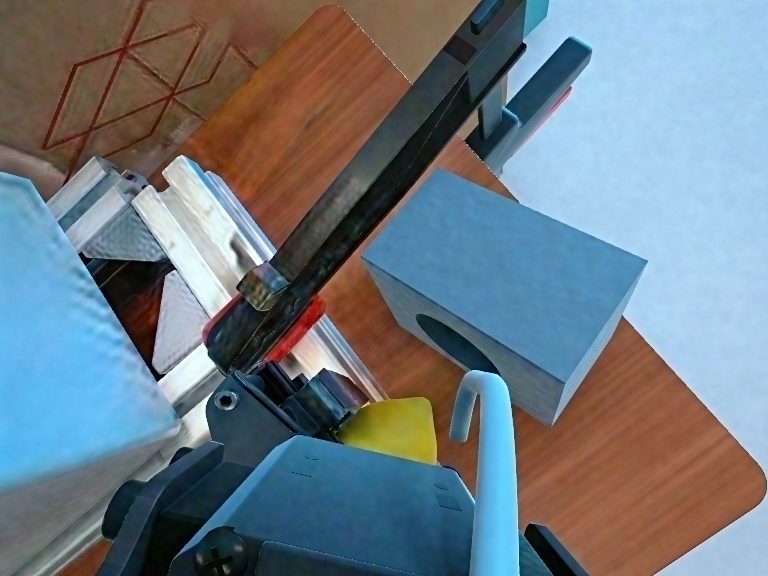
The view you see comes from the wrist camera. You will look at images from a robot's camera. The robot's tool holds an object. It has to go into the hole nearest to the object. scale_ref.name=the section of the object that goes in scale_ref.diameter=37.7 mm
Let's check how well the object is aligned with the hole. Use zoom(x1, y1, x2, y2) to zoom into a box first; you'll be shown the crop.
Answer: zoom(330, 270, 560, 500)
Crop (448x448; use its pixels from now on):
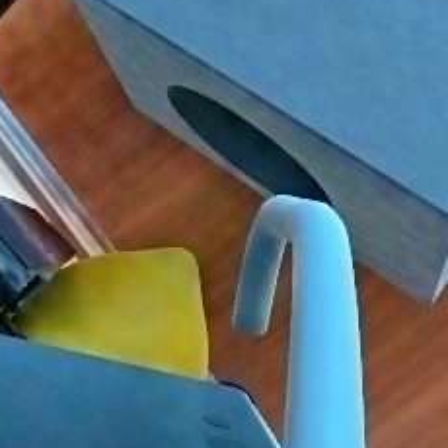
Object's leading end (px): (189, 252)
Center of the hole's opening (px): (246, 150)
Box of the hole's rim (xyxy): [166, 85, 332, 215]
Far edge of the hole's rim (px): (235, 167)
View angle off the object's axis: 84.3°
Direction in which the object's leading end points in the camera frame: [0.64, -0.74, 0.22]
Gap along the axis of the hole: 22 mm
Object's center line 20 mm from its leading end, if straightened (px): (126, 336)
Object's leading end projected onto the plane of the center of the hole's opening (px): (255, 164)
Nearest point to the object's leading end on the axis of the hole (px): (178, 240)
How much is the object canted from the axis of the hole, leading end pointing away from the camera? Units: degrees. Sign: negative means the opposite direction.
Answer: 0.3
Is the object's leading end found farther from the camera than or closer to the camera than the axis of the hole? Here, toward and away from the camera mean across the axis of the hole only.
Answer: Farther
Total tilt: 0.8°
